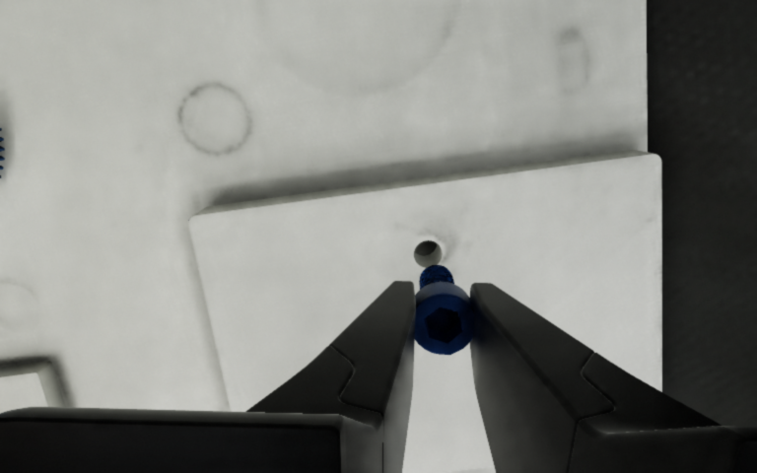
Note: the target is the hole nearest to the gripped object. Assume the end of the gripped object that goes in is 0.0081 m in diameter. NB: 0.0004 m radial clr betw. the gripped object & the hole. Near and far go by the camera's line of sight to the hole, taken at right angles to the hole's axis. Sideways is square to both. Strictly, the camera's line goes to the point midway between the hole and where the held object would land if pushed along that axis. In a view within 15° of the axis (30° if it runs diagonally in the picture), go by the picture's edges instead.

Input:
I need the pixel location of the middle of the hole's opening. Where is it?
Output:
(428, 254)

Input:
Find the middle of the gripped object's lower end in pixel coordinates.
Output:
(436, 280)

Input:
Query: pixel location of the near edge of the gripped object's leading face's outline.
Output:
(430, 264)

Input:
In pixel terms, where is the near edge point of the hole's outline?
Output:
(423, 241)

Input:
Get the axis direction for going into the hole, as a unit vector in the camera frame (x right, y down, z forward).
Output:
[-0.01, -0.25, 0.97]

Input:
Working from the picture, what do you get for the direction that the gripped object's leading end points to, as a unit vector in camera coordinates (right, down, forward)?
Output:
[0.05, -0.23, 0.97]

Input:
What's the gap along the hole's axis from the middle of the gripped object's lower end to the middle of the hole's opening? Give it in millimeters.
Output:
43.2 mm

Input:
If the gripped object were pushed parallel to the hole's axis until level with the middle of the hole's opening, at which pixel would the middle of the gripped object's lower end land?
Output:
(420, 236)

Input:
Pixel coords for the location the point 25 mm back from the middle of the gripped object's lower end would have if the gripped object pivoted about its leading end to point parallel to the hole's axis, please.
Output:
(450, 321)

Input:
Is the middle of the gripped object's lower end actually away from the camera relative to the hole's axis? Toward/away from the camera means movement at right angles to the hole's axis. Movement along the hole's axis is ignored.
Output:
No

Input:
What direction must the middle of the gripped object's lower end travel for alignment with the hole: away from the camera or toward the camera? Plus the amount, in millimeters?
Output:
Away, 6.5 mm

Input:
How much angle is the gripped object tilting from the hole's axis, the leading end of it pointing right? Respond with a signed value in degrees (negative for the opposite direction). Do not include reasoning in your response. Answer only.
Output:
3

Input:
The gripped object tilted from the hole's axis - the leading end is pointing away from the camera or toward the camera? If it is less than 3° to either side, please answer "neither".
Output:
neither

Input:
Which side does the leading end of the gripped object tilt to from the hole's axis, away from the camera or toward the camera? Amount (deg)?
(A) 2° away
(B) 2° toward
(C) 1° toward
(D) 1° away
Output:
A

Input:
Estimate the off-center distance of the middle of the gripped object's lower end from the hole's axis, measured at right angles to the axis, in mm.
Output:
6.5 mm
